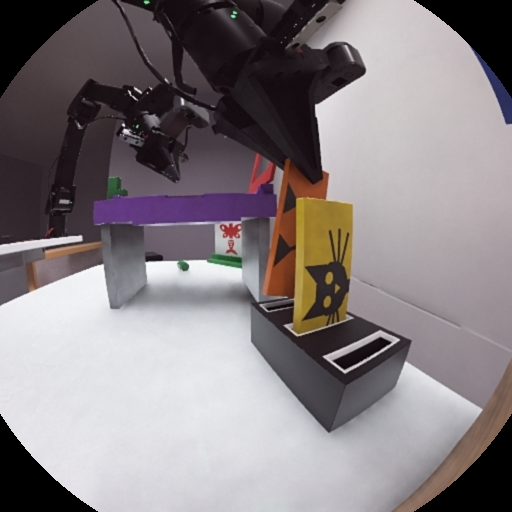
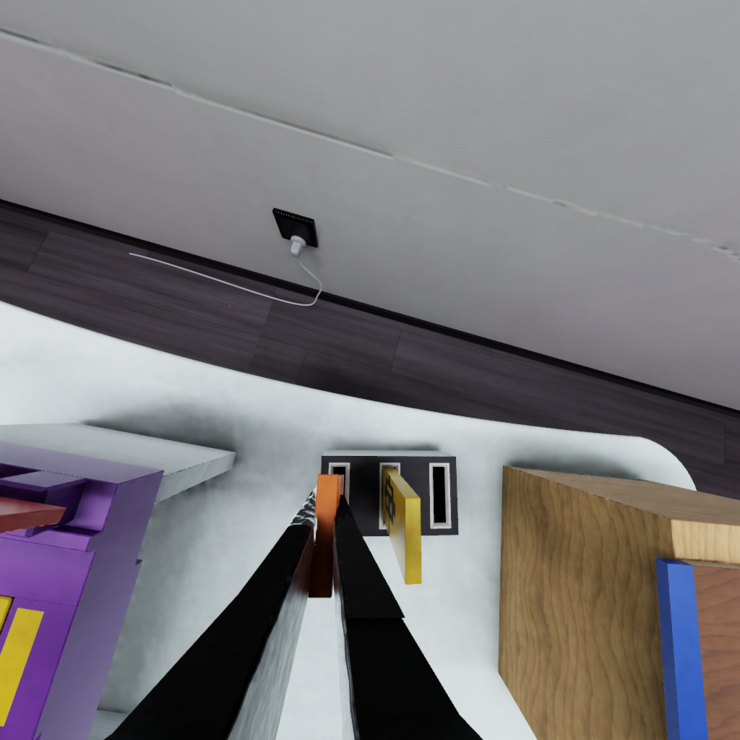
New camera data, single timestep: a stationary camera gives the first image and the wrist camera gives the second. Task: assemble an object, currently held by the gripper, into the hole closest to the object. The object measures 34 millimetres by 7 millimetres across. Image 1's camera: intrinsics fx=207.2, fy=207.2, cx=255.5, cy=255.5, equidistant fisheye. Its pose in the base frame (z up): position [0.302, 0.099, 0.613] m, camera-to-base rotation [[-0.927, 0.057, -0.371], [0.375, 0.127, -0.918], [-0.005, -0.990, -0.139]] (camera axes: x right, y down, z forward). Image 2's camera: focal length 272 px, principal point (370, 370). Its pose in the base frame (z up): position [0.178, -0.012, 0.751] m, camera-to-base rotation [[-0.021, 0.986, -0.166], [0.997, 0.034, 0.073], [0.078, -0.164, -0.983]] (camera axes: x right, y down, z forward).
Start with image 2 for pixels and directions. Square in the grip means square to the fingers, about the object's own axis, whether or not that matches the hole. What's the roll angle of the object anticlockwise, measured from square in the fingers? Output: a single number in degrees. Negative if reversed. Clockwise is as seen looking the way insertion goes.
-0.7

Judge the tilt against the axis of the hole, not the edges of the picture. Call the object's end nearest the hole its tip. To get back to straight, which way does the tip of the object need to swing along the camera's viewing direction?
Toward the camera

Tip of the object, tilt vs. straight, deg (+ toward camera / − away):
-11.5°

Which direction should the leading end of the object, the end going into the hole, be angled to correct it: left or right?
left

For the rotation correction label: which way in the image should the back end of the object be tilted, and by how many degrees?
Right, 1.8°

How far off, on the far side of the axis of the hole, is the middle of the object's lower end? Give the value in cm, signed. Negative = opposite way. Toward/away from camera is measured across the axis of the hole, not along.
0.31

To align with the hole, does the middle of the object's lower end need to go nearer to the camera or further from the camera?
Nearer

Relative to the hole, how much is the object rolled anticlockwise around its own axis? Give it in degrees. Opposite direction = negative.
-0.7
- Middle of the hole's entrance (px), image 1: (290, 303)
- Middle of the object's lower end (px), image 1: (286, 295)
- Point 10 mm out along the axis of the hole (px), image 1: (290, 289)
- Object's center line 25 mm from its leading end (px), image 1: (293, 259)
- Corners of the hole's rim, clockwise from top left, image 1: (262, 305), (307, 297), (316, 301), (268, 310)
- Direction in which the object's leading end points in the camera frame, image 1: [-0.18, 0.98, 0.05]
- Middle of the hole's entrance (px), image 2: (338, 495)
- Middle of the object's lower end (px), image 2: (337, 503)
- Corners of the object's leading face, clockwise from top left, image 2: (333, 474), (344, 474), (341, 534), (329, 534)
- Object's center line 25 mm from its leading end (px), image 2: (335, 507)
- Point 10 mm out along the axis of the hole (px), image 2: (337, 500)
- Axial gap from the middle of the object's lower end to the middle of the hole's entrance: 0.61 cm
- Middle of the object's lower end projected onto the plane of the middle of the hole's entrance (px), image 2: (337, 500)
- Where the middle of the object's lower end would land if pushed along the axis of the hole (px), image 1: (286, 303)
